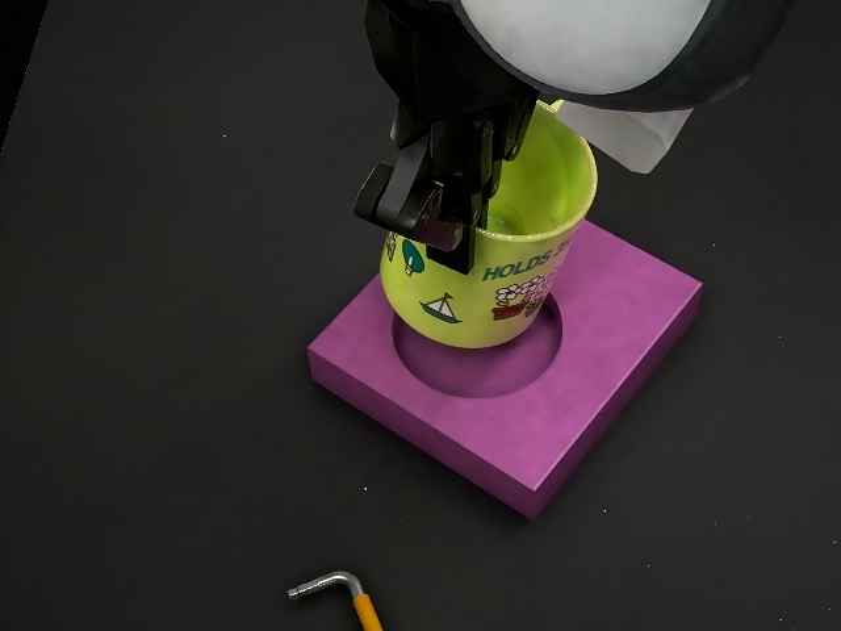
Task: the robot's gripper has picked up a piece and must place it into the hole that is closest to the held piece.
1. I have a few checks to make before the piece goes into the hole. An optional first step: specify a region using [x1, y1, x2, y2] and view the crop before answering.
[200, 0, 660, 460]
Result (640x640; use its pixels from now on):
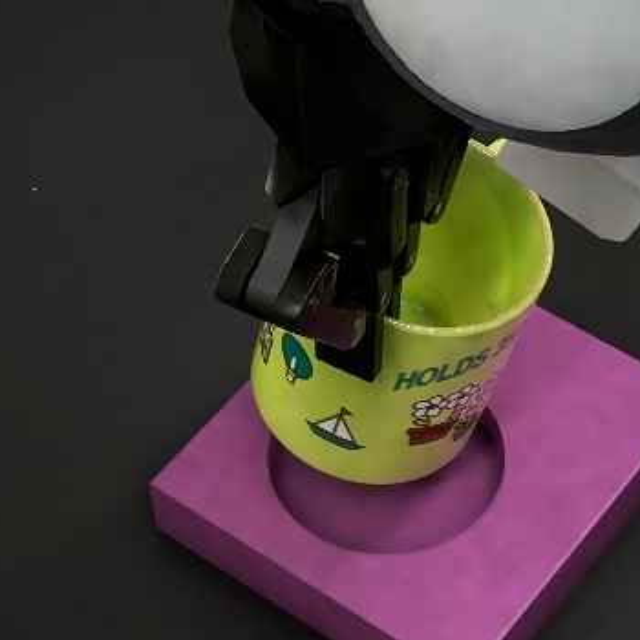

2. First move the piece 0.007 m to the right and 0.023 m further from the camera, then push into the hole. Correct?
No. That move goes the wrong way. Swing the piece's tail end 12° to the left and 4° further from the camera, pivoting on its leading end. Shift the piece 0.007 m to the right and 0.023 m nearer to the camera. Then push it straight in.

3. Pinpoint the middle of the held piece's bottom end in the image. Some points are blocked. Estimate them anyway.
(364, 386)

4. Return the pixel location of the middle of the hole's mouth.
(386, 454)

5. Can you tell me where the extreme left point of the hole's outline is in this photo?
(266, 455)

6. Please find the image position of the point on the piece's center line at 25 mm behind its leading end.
(379, 347)

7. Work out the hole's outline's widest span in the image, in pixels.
238

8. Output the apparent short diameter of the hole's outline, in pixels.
193

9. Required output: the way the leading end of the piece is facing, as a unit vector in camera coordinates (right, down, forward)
[-0.18, 0.52, 0.83]

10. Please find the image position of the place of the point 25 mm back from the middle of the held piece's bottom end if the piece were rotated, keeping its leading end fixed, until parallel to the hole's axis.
(364, 343)

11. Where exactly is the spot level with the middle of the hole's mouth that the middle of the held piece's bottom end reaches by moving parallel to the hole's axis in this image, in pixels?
(365, 403)
